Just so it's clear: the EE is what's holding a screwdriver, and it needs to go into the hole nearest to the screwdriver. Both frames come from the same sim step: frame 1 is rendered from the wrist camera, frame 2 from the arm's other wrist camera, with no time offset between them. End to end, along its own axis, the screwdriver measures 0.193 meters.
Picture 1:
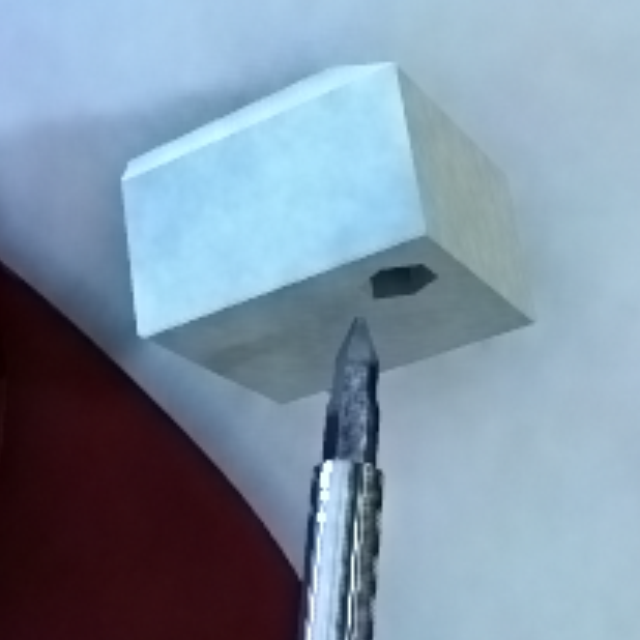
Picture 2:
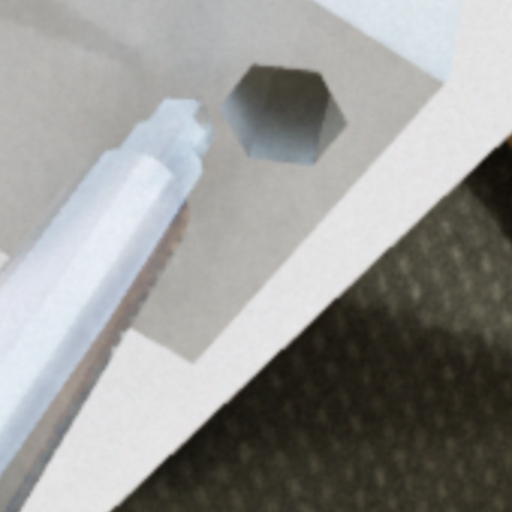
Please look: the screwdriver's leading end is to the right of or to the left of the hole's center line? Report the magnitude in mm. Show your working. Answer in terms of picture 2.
Leading end at x=198, y=104, hole at x=283, y=116
Gap along the axis ≈ 2.5 mm
Pushed straight in, it lands at x=204, y=87
Its miss has a component of 83.7 px to the left
Scale that way ≈ 12.35 px/mm
Offset = 83.7 / 12.35 = 6.8 mm
Answer: 6.8 mm left

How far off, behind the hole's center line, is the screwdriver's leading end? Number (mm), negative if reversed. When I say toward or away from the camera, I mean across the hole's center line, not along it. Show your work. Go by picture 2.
Picture 2: leading end at x=198, y=104, hole at x=283, y=116
Picture 1: leading end at x=360, y=319, hole at x=397, y=282
Let g be the gap along the axis, d the offset away from picture 2's camera, and s the offset to the right in picture 2
s ≈ -6.8 mm
In picture 2 it looks 0.7 mm out along the axis: 0.56 g + 0.83 d + 0.04 s = 0.7
In picture 1 it looks 3.9 mm out along the axis: 0.91 g + 0.31 d - 0.26 s = 3.9
Solving: g = 2.5 mm, d = -0.5 mm
Answer: -0.5

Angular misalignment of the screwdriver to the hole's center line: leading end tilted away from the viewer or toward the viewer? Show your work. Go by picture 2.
Leading end at x=198, y=104
30 mm back along its center line: x=93, y=258
If it were straight, that would be at x=116, y=344
The difference has a component of 68.3 px toward the viewer
At about 11.21 px/mm, that's 68.3 / 11.21 = 6.1 mm
Its rear end leans asin(6.1 / 30) = 12° that way, so its leading end points away from the viewer
Answer: Away

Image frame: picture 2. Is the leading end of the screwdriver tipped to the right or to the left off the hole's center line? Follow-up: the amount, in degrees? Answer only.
6° right
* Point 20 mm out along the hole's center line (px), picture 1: x=423, y=428
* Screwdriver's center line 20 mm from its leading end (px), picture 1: x=349, y=461
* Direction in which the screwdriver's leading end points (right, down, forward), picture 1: [0.11, -0.92, 0.38]
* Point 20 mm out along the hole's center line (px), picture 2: x=240, y=267
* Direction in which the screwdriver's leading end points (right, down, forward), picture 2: [0.34, -0.52, 0.79]
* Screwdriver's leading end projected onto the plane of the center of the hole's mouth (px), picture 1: x=357, y=302

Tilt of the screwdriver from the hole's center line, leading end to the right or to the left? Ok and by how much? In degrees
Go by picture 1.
12° right

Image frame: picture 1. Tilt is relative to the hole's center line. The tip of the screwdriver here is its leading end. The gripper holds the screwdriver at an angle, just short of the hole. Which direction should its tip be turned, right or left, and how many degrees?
Left, 12 degrees
